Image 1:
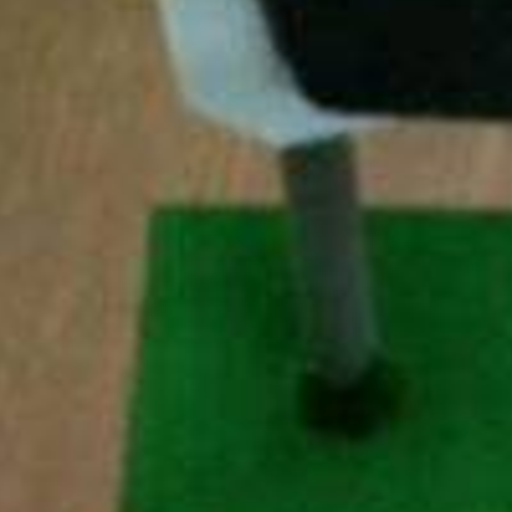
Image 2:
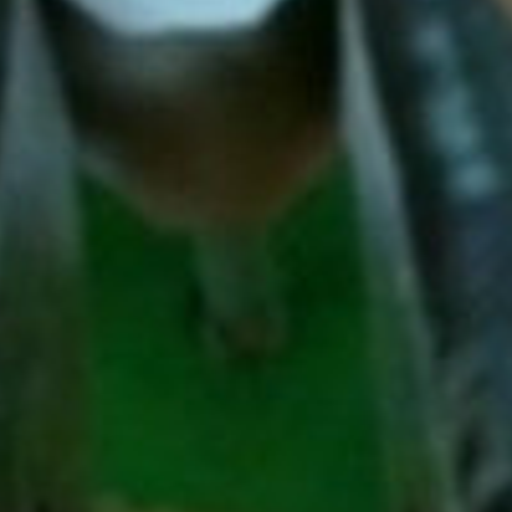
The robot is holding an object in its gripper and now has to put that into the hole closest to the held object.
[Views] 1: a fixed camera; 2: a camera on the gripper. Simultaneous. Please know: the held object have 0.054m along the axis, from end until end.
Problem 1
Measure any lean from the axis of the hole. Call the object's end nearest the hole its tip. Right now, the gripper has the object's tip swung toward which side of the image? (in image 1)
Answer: Right
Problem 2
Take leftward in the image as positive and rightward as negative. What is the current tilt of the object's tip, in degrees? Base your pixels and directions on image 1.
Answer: -3°
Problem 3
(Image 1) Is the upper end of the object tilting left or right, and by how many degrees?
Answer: Left, 3 degrees
